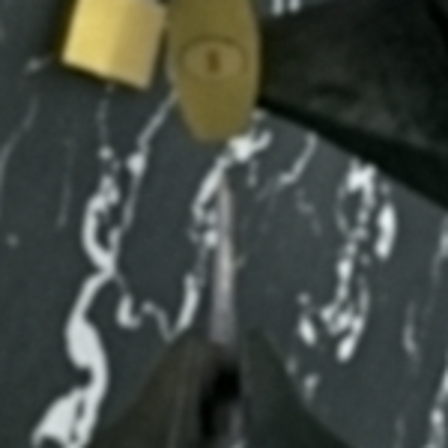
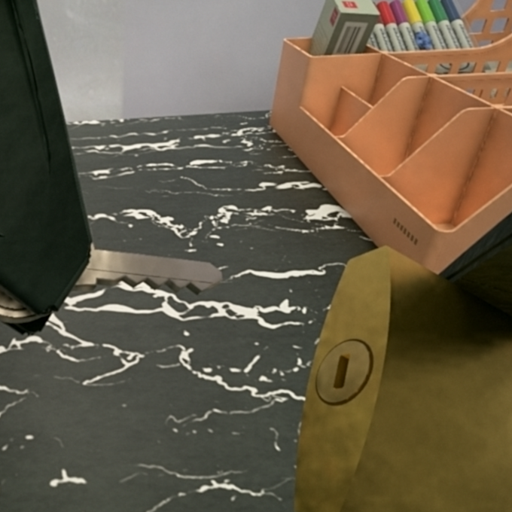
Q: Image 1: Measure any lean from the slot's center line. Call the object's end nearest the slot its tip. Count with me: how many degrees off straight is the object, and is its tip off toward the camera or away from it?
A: 22 degrees, toward the camera.

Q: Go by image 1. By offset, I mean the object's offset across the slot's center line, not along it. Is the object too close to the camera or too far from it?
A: Too close

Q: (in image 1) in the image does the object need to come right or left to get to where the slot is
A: left

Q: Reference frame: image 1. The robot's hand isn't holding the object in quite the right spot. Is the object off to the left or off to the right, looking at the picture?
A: It's off to the right.

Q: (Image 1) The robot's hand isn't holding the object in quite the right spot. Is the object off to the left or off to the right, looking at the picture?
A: It's off to the right.
